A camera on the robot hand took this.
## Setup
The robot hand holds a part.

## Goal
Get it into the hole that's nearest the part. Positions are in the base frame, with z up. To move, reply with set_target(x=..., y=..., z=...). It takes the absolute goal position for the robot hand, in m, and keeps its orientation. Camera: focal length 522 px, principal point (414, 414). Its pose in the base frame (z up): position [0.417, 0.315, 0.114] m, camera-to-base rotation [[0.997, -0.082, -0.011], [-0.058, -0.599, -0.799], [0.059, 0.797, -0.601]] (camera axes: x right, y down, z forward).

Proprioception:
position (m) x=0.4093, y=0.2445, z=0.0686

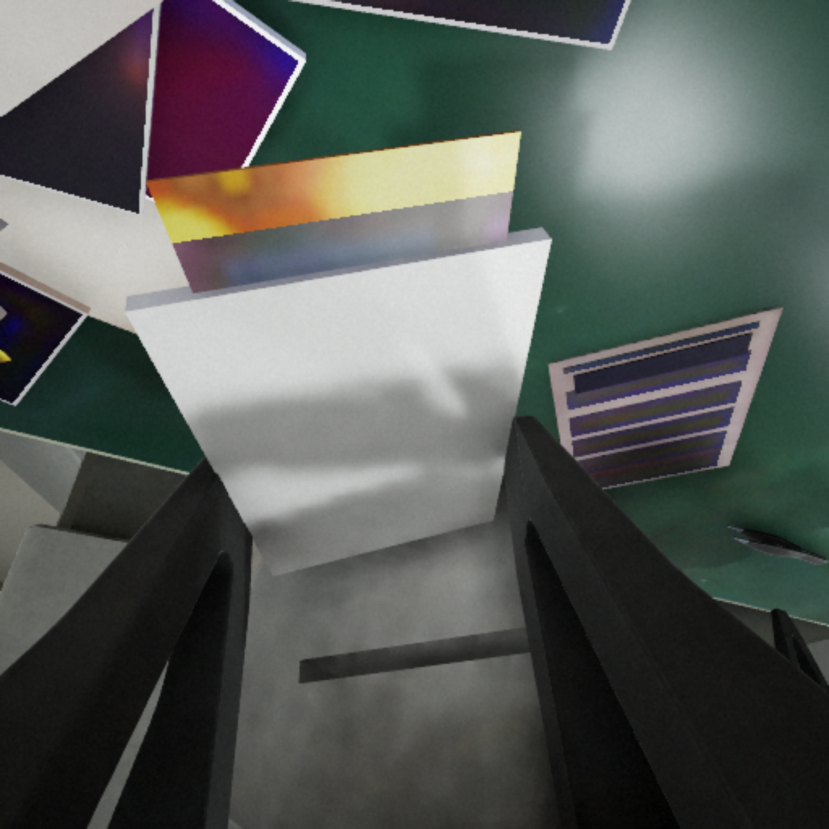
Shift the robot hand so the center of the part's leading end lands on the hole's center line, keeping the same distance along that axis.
set_target(x=0.4112, y=0.2450, z=0.0885)
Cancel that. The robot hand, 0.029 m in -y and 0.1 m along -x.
set_target(x=0.3093, y=0.2155, z=0.0686)
